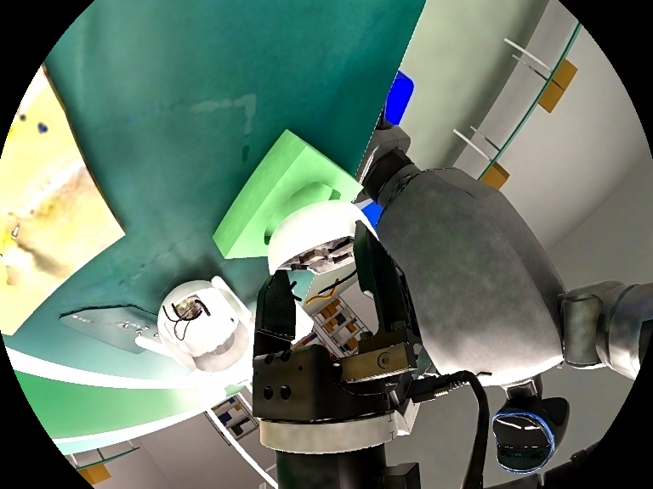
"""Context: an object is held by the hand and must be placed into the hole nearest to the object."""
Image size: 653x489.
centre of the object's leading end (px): (315, 222)
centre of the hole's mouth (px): (304, 217)
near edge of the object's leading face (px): (302, 206)
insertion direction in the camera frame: [-0.63, -0.71, 0.30]
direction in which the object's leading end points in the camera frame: [-0.33, -0.90, 0.30]

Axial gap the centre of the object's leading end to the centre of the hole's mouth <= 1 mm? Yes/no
no
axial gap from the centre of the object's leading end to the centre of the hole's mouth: 21.4 mm
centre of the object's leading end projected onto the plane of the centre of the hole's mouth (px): (298, 203)
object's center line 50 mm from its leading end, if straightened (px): (362, 274)
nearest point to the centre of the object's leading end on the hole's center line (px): (320, 234)

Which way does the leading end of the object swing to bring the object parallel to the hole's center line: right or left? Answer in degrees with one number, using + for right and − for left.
-20

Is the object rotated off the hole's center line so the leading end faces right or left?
right

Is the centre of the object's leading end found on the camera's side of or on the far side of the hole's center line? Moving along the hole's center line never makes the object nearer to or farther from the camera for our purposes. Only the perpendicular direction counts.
camera's side

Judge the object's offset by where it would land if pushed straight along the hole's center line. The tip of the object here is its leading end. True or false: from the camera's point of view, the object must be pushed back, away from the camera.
True
